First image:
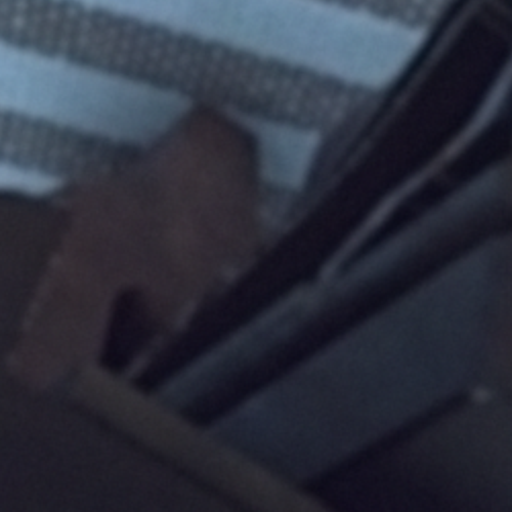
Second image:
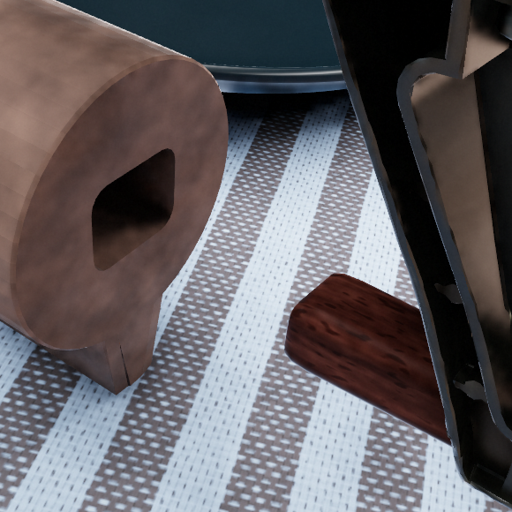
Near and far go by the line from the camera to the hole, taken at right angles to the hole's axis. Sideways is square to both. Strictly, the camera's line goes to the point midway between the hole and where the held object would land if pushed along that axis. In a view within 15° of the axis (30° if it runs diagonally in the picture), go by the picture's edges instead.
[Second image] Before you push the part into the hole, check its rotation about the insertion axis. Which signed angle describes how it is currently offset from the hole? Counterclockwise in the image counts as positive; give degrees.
-6.6°
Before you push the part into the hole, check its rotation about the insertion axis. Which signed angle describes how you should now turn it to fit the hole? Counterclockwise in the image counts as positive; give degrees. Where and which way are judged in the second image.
+6.6°
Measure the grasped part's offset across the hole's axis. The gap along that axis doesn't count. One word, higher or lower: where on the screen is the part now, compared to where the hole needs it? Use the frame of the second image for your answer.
lower
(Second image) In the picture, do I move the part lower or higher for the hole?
Move it higher in the picture.
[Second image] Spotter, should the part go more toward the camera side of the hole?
Yes
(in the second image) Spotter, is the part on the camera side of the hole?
No
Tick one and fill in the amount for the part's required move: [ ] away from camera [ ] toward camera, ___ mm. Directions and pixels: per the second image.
Toward camera, 2.6 mm
